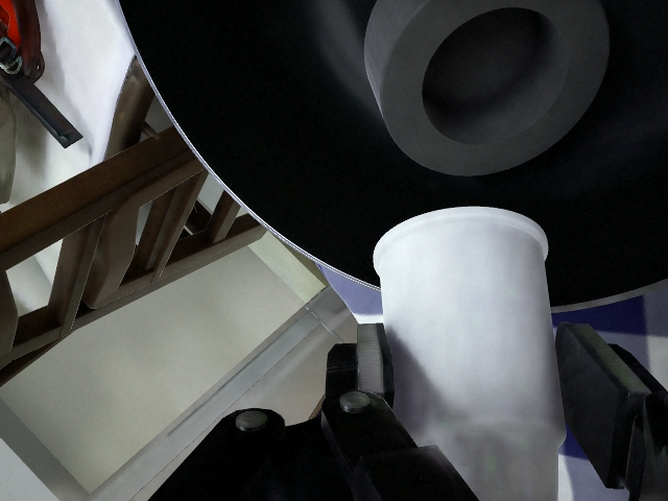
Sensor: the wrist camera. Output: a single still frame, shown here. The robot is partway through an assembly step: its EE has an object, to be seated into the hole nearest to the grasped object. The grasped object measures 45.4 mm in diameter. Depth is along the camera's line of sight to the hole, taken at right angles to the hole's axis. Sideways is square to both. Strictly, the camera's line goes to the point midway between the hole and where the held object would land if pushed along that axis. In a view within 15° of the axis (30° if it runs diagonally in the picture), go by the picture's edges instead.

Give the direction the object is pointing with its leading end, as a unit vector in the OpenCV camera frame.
[0.00, -0.87, 0.50]

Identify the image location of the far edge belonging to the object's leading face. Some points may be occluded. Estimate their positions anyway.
(487, 285)

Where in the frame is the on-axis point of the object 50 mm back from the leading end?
(478, 443)

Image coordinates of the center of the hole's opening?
(495, 81)

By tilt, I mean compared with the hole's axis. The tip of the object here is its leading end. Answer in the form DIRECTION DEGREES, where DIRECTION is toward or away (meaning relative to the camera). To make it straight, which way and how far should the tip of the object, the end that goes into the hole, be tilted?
away 11.7

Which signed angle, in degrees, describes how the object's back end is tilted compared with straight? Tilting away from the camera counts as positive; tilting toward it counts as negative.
+11.7°

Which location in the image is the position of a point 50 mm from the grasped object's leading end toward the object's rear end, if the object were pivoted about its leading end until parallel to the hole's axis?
(524, 411)

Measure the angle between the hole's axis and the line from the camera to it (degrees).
35.3 degrees

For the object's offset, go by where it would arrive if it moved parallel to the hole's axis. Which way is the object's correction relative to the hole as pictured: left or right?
Right

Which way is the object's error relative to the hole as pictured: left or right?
Left

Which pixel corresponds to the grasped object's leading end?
(458, 252)

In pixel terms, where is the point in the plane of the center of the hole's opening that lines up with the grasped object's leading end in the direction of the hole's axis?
(401, 114)
